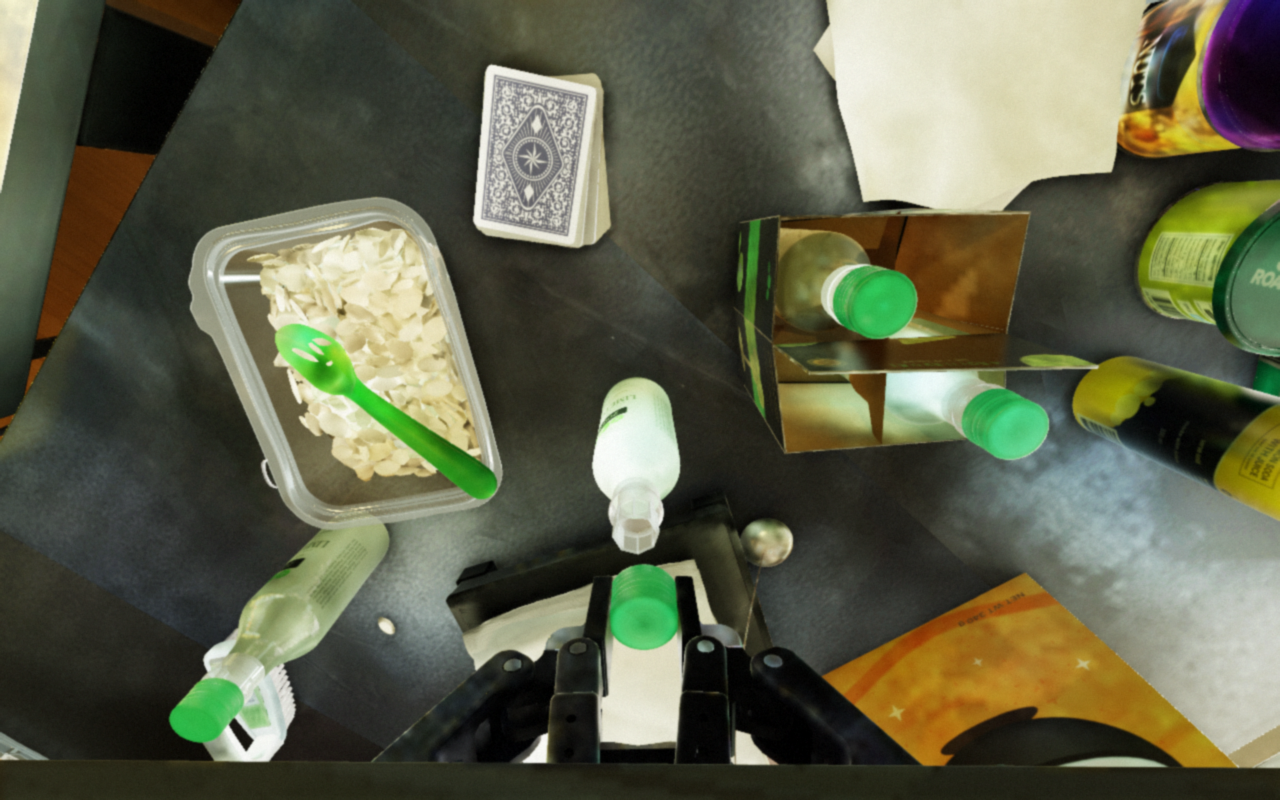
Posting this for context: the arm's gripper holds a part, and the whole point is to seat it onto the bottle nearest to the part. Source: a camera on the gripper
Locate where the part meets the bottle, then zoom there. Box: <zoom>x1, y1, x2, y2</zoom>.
<zoom>550, 440, 740, 630</zoom>
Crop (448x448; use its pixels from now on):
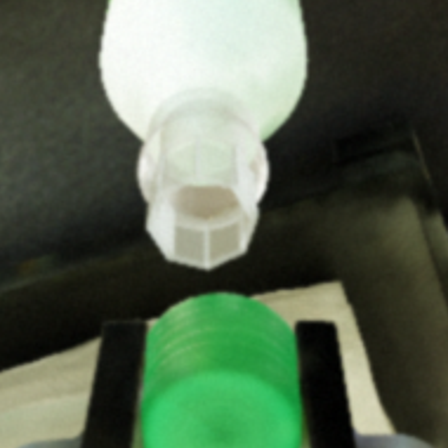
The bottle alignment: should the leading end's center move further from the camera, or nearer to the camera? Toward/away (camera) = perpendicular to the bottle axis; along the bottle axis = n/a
nearer
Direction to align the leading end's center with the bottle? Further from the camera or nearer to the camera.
nearer
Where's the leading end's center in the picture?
[221, 353]
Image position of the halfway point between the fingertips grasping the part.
[221, 371]
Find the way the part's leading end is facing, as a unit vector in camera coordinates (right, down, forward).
[0.01, -0.33, 0.95]
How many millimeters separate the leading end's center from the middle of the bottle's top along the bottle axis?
29 mm
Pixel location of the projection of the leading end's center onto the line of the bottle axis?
[201, 324]
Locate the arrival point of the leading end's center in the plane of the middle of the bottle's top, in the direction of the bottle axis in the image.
[219, 248]
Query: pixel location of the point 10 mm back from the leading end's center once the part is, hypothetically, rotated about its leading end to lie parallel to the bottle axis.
[222, 396]
